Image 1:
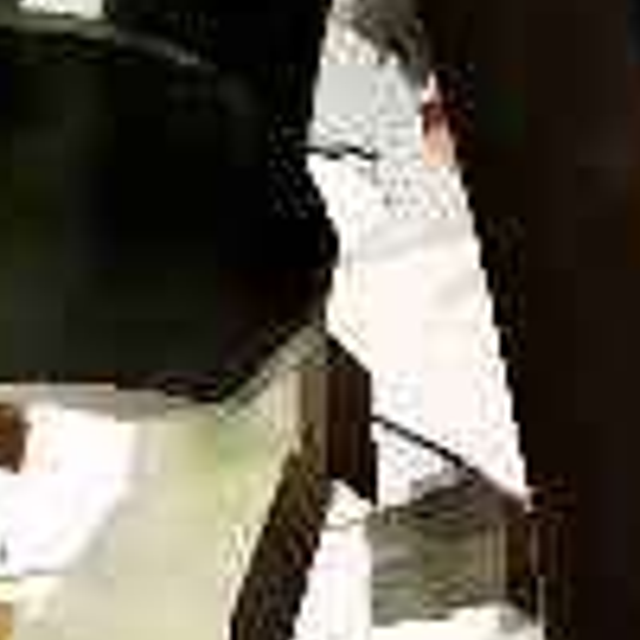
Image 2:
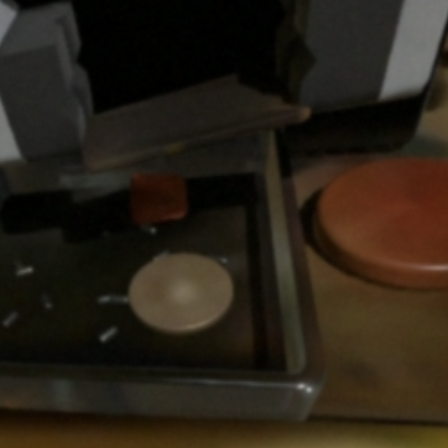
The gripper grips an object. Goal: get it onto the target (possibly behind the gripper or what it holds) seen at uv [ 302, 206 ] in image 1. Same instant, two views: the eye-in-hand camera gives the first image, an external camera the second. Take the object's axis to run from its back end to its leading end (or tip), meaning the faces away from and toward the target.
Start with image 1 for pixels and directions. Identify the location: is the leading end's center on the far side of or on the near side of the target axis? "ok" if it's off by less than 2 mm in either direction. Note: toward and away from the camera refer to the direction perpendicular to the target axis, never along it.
ok
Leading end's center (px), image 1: (335, 440)
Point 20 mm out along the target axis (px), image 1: (298, 343)
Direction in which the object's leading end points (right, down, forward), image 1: [-0.06, -0.82, 0.57]
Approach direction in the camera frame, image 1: [-0.03, -0.83, 0.56]
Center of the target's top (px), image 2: (178, 288)
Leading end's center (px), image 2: (181, 127)
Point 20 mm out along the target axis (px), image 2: (169, 207)
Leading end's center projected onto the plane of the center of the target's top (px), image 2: (192, 274)
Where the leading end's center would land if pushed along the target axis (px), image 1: (337, 210)
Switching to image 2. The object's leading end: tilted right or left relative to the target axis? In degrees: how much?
0°
